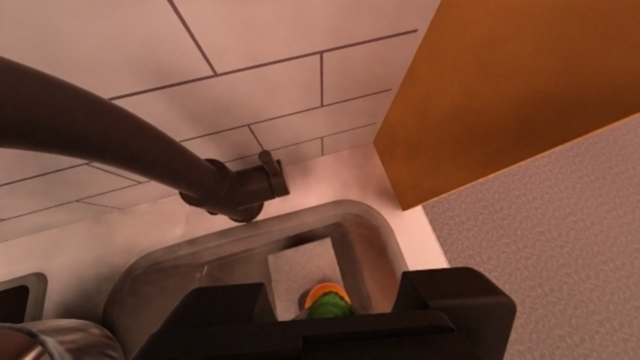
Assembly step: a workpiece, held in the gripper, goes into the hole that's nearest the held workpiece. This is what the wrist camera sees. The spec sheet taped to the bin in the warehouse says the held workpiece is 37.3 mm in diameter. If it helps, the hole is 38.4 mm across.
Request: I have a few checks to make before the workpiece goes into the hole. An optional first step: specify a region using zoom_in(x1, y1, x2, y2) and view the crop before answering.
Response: zoom_in(280, 250, 380, 350)
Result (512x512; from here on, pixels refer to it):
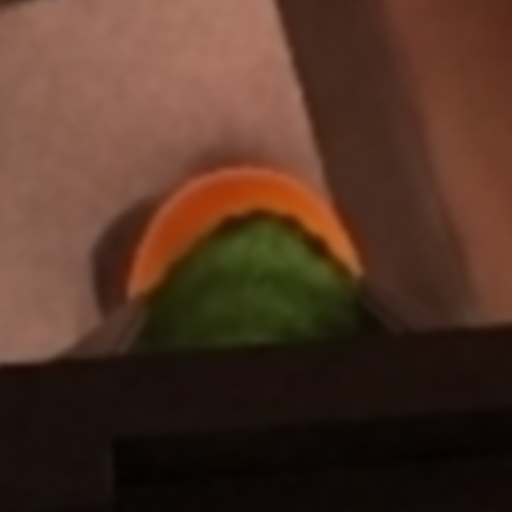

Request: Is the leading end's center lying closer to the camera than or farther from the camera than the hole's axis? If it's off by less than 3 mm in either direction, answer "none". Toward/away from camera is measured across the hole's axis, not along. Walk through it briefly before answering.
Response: Leading end at (245, 291), hole at (185, 314)
Gap along the axis ≈ 8.4 mm
Pushed straight in, it lands at (244, 276)
Its miss has a component of 40.0 px closer to the camera
Scale that way ≈ 6.73 px/mm
Offset = 40.0 / 6.73 = 5.9 mm
Final answer: Closer

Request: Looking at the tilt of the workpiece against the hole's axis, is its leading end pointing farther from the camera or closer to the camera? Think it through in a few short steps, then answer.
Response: If it were straight, the workpiece would be seen about 15° from end-on
It's seen about 10° from end-on
Its rear end leans 15 - 10 = 5° closer to the camera, so its leading end points farther from the camera
Final answer: Farther

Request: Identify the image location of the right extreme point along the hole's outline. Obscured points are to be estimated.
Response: (297, 318)

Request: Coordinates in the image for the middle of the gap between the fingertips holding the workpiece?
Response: (243, 313)

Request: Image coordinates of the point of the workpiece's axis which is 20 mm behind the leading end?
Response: (247, 318)

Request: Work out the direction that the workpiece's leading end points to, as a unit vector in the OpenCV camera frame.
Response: [0.02, 0.41, 0.91]
